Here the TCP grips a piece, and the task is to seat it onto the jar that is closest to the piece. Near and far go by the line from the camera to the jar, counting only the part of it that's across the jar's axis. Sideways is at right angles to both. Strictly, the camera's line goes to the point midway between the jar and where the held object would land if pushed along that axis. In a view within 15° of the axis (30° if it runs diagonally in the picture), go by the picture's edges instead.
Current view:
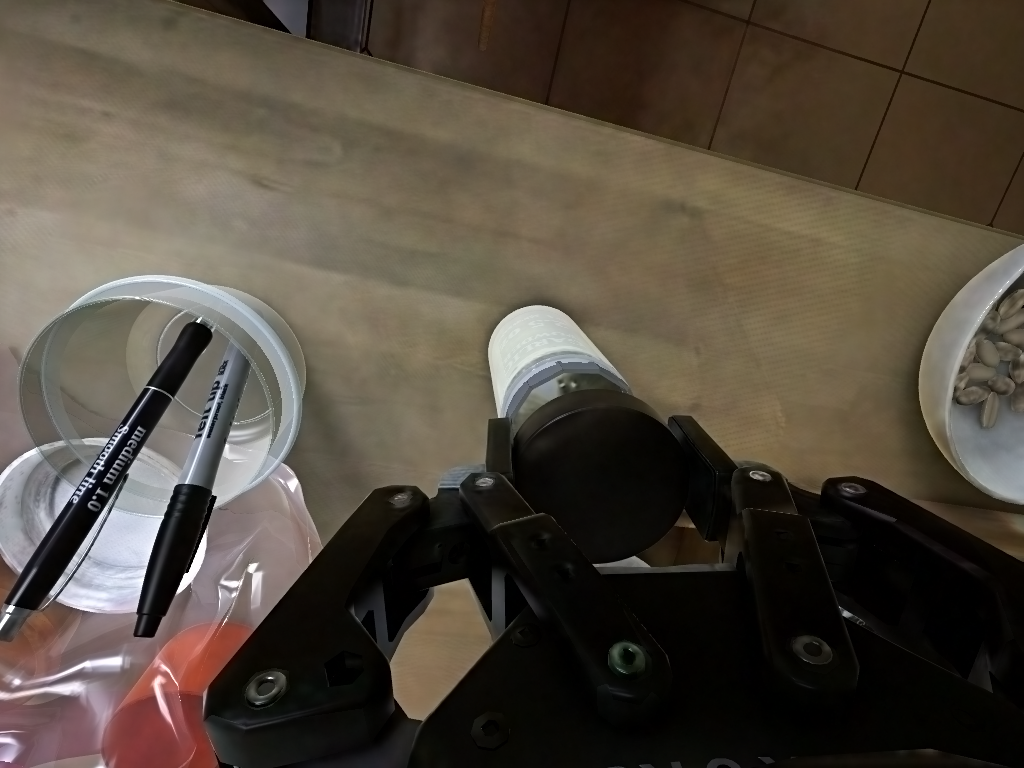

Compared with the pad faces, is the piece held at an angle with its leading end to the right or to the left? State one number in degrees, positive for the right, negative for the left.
0
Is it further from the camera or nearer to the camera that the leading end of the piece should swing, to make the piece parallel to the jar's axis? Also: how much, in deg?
0°
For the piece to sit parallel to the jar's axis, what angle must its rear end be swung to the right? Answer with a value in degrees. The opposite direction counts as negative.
4
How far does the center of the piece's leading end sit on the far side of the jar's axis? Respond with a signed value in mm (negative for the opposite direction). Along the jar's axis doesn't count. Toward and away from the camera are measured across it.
4.3
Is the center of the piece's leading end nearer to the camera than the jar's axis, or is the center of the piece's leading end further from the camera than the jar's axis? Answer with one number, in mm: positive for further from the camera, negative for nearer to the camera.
4.3
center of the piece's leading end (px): (592, 467)
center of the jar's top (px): (576, 434)
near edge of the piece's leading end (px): (553, 397)
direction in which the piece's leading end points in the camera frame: [-0.04, -0.34, 0.94]
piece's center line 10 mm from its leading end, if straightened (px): (600, 482)
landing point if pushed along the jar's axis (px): (580, 445)
